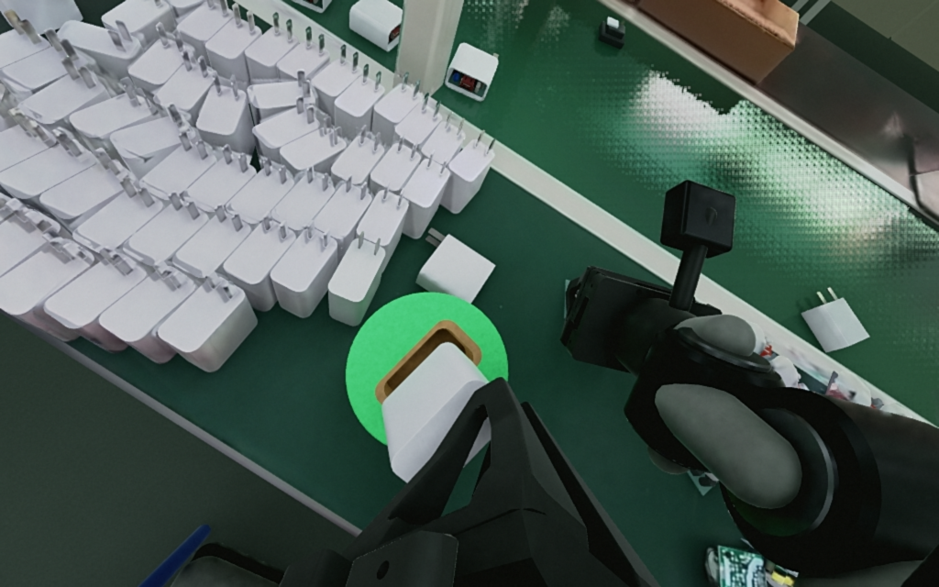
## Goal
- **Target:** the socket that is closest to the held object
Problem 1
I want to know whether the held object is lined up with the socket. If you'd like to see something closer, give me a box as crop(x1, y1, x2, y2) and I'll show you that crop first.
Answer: crop(360, 260, 530, 430)
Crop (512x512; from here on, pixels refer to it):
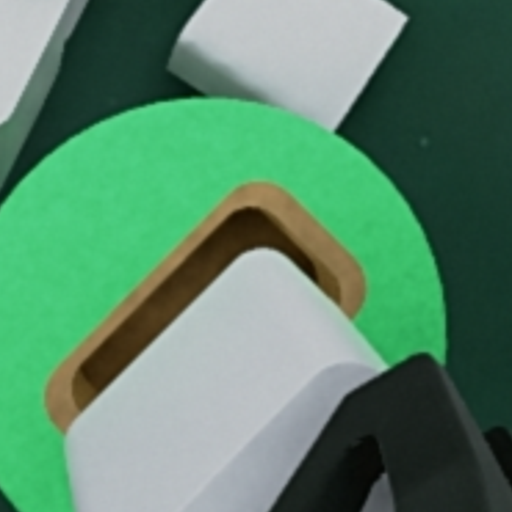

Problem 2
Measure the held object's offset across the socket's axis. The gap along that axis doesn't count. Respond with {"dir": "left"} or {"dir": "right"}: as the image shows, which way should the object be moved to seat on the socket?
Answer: {"dir": "right"}

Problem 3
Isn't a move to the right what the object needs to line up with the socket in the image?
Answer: Yes

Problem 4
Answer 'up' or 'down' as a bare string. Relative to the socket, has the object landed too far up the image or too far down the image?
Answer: down

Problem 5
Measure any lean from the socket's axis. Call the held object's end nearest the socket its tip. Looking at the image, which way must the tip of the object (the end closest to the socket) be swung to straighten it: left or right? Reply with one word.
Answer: right

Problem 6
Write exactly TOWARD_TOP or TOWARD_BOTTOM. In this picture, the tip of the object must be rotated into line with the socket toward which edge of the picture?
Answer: TOWARD_BOTTOM

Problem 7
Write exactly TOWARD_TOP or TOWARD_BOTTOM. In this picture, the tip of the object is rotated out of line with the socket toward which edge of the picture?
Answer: TOWARD_TOP

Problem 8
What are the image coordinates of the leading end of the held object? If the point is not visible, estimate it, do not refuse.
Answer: (209, 387)

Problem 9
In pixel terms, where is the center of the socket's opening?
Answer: (208, 341)

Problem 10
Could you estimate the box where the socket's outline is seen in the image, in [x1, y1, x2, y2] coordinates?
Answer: [55, 191, 356, 493]

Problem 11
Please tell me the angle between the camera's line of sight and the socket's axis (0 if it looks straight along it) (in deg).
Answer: 10

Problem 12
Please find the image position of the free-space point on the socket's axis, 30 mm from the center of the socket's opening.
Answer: (219, 368)

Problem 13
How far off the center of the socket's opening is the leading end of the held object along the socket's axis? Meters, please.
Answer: Can't tell exactly from nearly end-on: roughly 0.0210 to 0.0470 m. A side view would settle it.

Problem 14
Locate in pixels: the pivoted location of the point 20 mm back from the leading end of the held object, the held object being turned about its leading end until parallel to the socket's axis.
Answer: (217, 411)

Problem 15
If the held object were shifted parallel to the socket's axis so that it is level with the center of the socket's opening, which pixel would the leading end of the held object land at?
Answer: (199, 356)
